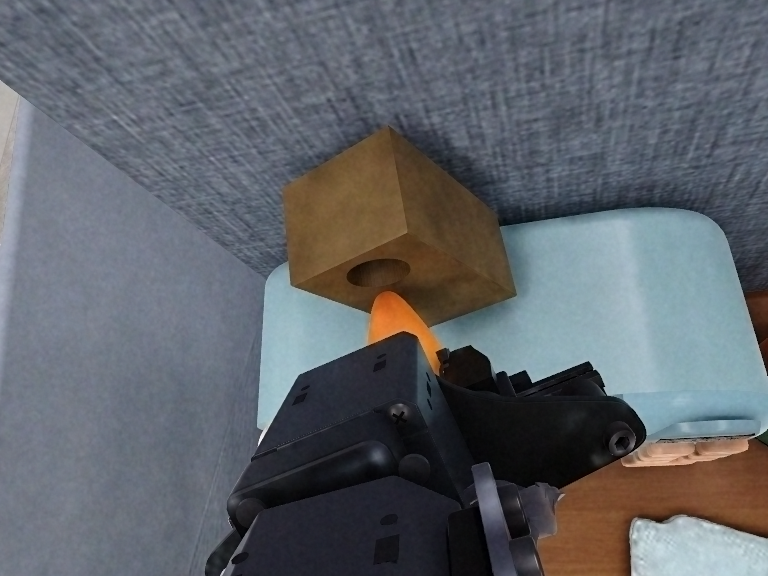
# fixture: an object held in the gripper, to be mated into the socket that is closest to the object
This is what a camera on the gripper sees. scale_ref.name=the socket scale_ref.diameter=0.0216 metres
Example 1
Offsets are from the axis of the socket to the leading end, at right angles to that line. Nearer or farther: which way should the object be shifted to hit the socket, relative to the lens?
Nearer
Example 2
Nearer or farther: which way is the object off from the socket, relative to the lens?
Farther
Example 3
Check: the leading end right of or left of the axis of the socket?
right
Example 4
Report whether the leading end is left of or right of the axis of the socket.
right
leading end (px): [384, 292]
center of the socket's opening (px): [378, 273]
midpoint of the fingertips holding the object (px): [415, 398]
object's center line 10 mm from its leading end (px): [392, 318]
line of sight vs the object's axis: 66.9 degrees
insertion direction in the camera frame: [-0.14, -0.91, 0.39]
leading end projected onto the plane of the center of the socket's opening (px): [382, 283]
